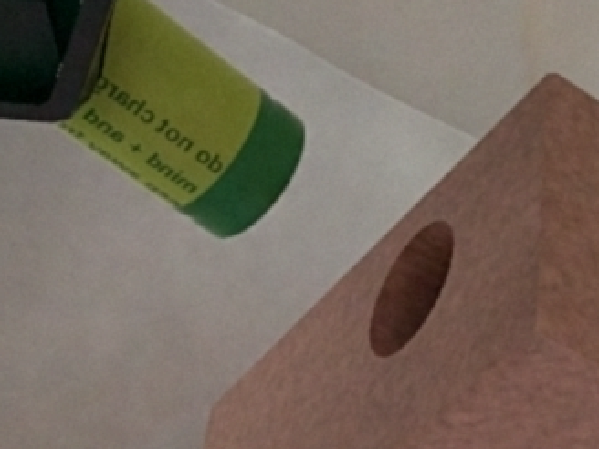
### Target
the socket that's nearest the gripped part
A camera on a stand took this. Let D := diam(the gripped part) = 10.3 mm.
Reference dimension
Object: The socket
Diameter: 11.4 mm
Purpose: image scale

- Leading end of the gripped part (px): [273, 189]
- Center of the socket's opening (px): [410, 288]
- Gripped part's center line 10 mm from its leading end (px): [154, 102]
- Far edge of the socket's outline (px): [386, 275]
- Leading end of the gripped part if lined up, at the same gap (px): [260, 210]
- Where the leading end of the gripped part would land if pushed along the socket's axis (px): [423, 269]
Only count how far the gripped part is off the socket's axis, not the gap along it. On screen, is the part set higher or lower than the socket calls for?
higher
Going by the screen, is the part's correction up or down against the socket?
The correction is down on the screen.
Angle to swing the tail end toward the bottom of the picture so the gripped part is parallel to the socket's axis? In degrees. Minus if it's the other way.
8
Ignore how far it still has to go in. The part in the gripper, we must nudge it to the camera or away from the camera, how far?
Away from the camera, 0.6 mm.
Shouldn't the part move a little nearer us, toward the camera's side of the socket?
No
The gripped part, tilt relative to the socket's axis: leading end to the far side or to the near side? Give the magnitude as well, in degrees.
Far side, 6 deg
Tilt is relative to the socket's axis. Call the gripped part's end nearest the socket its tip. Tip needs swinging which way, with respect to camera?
Toward the camera.
